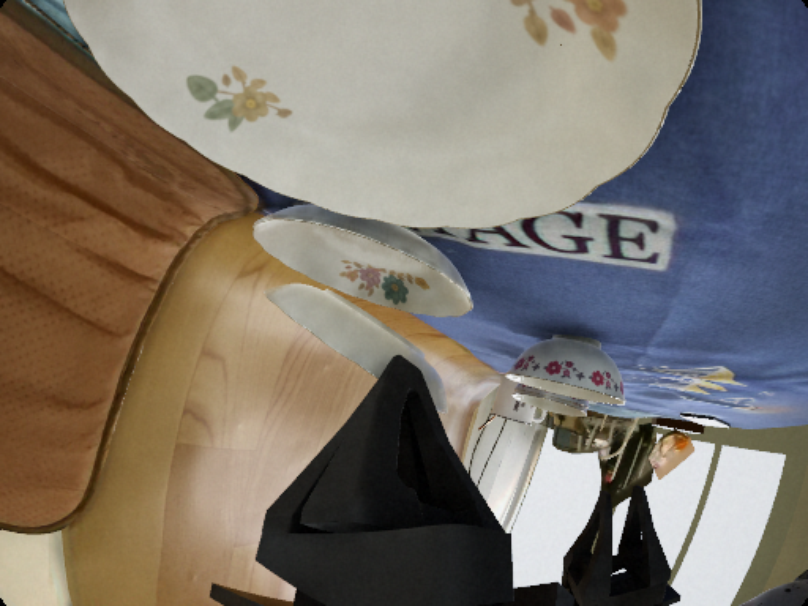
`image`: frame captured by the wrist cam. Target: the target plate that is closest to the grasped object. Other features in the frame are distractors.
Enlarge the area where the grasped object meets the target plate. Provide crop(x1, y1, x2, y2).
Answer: crop(180, 0, 660, 480)
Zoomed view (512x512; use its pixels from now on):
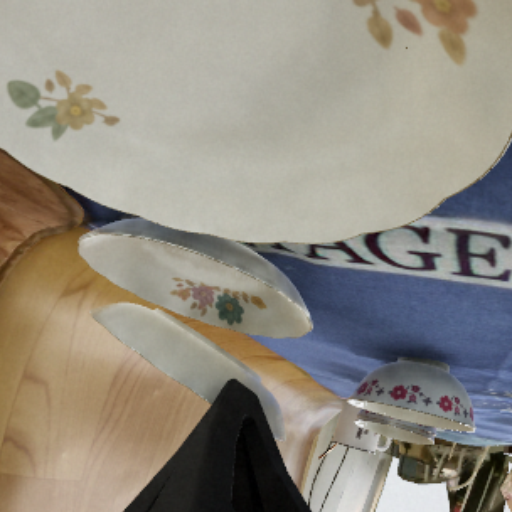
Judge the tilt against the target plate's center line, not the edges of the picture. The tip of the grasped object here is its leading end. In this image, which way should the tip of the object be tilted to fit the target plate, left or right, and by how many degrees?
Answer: Left, 15 degrees
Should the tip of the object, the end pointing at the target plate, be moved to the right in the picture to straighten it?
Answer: No
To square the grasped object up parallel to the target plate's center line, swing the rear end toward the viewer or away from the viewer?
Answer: toward
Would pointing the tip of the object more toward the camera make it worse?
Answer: Yes
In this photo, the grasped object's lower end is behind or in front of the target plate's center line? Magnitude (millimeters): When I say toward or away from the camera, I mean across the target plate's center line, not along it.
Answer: Can't tell exactly from this view: somewhere between 3.0 mm behind and 18.0 mm behind. I'd look again from closer, or from another side.
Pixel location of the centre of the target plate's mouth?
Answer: x=191, y=294
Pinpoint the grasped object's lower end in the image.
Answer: x=208, y=344
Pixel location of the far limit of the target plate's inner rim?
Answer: x=188, y=315
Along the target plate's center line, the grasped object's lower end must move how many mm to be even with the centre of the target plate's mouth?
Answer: 17.2 mm
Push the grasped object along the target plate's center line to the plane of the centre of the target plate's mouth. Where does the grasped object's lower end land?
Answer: x=219, y=312
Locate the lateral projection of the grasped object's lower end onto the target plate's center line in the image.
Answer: x=178, y=329
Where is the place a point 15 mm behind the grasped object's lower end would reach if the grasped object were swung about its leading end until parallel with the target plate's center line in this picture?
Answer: x=198, y=373
